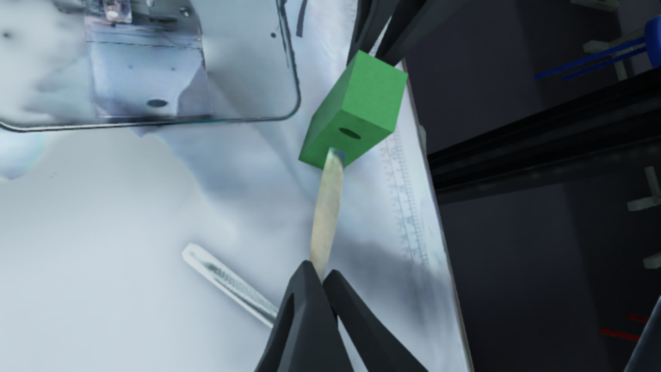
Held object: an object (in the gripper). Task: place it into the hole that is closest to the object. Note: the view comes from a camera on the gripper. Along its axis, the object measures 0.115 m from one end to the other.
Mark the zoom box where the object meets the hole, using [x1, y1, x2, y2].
[270, 100, 410, 240]
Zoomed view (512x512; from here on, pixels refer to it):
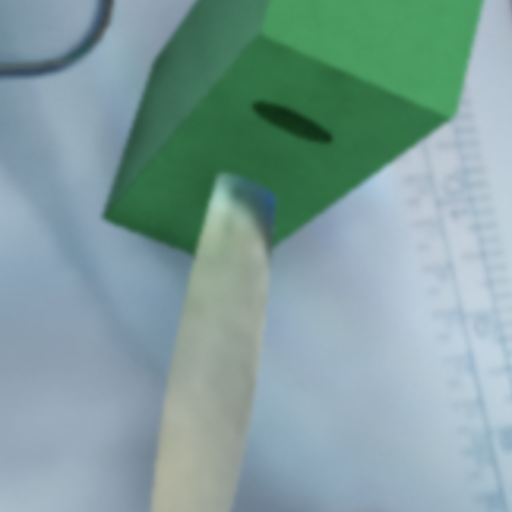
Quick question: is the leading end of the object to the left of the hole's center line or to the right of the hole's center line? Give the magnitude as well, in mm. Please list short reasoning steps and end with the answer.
Leading end at (247, 188), hole at (292, 122)
Gap along the axis ≈ 10.1 mm
Pushed straight in, it lands at (264, 129)
Its miss has a component of 24.9 px to the left
Scale that way ≈ 6.75 px/mm
Offset = 24.9 / 6.75 = 3.7 mm
Answer: Left, 3.7 mm
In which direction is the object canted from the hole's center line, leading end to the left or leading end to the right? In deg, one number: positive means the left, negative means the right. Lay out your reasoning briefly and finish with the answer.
Leading end at (247, 188)
30 mm back along its center line: (215, 364)
If it were straight, that would be at (192, 375)
The difference has a component of 19.5 px to the right
At about 7.26 px/mm, that's 19.5 / 7.26 = 2.7 mm
Its back end leans asin(2.7 / 30) = 5° that way, so its leading end points to the left
Answer: 5
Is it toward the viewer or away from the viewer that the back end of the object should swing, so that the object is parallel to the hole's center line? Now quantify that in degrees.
Away, 12 deg
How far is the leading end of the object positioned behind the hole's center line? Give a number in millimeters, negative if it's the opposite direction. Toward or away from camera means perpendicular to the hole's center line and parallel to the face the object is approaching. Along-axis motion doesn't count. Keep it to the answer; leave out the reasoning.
4.5
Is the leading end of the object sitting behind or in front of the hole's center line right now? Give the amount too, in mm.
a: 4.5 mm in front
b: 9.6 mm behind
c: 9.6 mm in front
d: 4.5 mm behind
d
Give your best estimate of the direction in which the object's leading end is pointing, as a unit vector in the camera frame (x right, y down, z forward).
[0.15, -0.85, 0.50]
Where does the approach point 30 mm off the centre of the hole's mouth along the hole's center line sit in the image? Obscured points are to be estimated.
(239, 308)
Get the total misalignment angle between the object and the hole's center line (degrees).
13 deg
